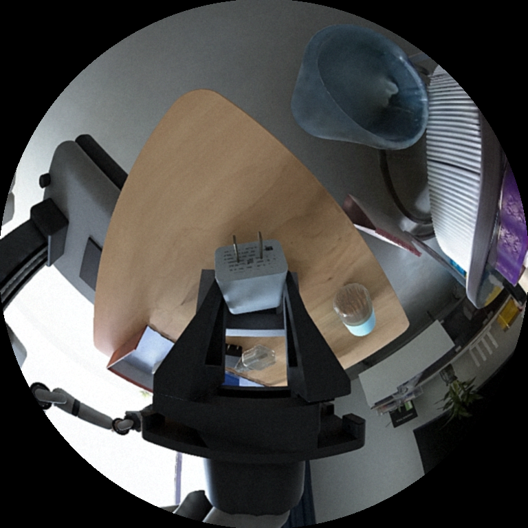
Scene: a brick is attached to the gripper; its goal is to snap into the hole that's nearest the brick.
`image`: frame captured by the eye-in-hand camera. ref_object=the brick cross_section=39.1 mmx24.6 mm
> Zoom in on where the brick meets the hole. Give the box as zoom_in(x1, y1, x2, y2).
zoom_in(190, 230, 320, 360)
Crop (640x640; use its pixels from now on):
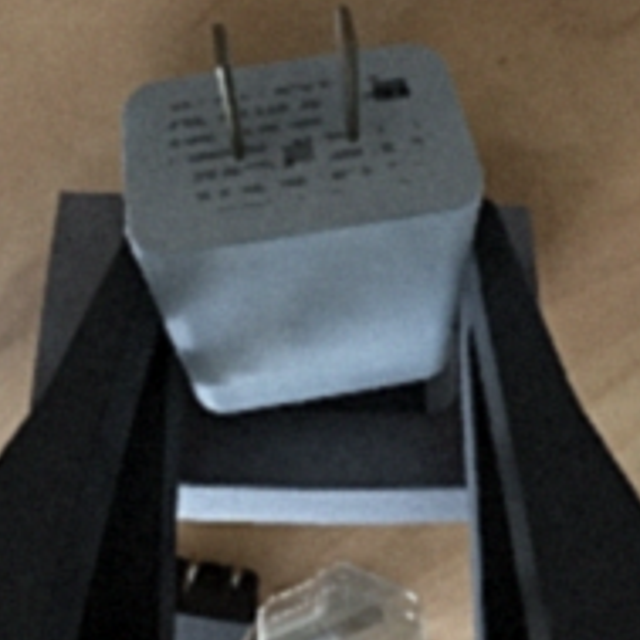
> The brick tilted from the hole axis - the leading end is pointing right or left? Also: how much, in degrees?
6 deg right
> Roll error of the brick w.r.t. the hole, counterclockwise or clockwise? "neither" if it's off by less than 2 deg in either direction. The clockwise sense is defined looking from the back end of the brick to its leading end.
counterclockwise
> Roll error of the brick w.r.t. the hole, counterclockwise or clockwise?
counterclockwise
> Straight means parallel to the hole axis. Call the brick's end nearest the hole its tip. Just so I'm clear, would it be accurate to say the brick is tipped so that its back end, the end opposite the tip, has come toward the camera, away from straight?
No
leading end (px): (314, 325)
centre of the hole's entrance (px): (334, 336)
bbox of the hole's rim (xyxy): [206, 261, 459, 412]
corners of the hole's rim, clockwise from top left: (215, 261), (451, 267), (459, 412), (206, 408)
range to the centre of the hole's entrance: 14.7 cm
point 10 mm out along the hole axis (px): (337, 314)
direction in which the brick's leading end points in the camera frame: [0.00, 0.58, 0.81]
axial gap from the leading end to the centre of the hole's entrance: 0.55 cm
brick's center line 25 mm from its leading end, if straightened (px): (321, 260)
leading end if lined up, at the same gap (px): (336, 324)
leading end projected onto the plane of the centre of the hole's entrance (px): (313, 337)
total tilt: 7 deg
